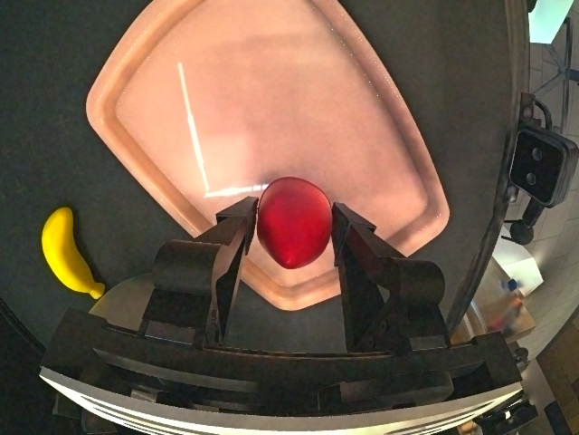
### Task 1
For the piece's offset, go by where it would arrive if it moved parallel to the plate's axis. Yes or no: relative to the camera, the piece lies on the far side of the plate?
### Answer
Yes
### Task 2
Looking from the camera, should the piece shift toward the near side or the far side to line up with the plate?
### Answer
Near side
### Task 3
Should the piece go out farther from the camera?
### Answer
No
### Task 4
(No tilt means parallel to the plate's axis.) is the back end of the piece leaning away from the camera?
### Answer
no
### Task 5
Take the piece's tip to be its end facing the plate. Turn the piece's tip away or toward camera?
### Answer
toward
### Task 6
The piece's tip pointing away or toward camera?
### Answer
away
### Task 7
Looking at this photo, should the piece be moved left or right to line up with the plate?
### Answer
It should be moved left.
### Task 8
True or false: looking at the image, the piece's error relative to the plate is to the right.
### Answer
True
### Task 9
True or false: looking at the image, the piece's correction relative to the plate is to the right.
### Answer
False
